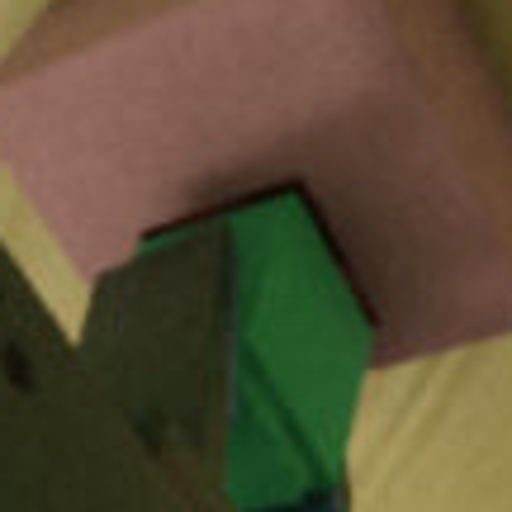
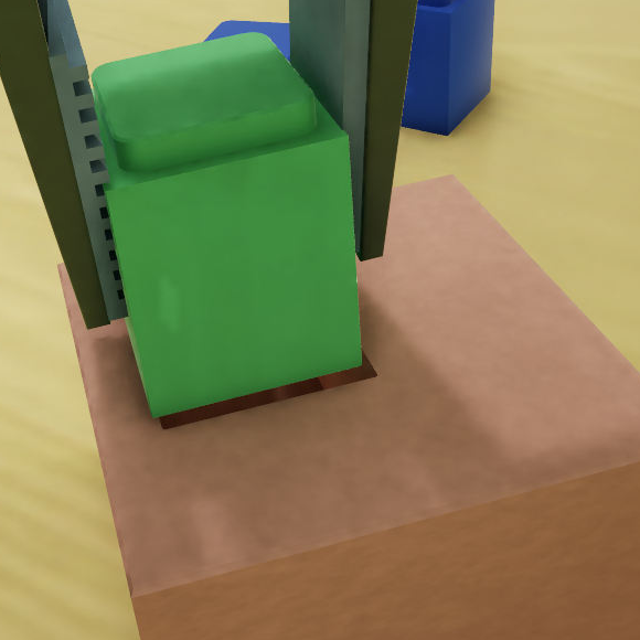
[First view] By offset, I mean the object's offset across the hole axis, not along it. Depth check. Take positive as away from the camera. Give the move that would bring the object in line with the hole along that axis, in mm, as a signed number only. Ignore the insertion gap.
-2
